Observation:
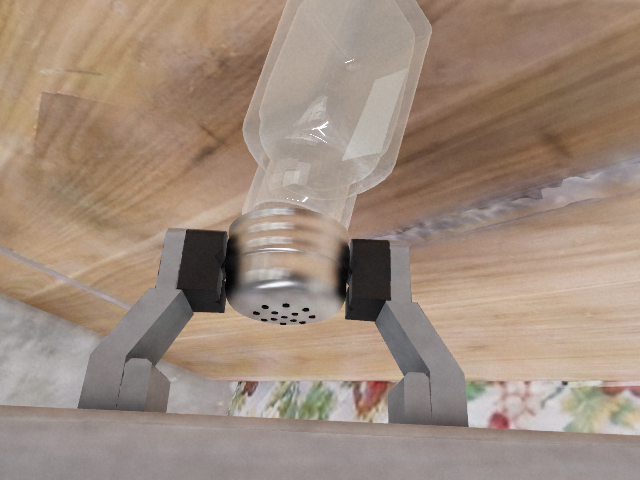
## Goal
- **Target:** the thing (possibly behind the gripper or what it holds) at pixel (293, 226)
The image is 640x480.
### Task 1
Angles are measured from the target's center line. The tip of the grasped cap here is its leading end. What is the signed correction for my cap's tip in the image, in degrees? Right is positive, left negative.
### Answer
12.3°
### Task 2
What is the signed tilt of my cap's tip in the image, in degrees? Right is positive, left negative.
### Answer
-12.3°
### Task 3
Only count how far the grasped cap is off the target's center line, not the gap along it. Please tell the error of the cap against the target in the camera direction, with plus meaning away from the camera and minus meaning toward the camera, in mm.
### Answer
-3.6 mm
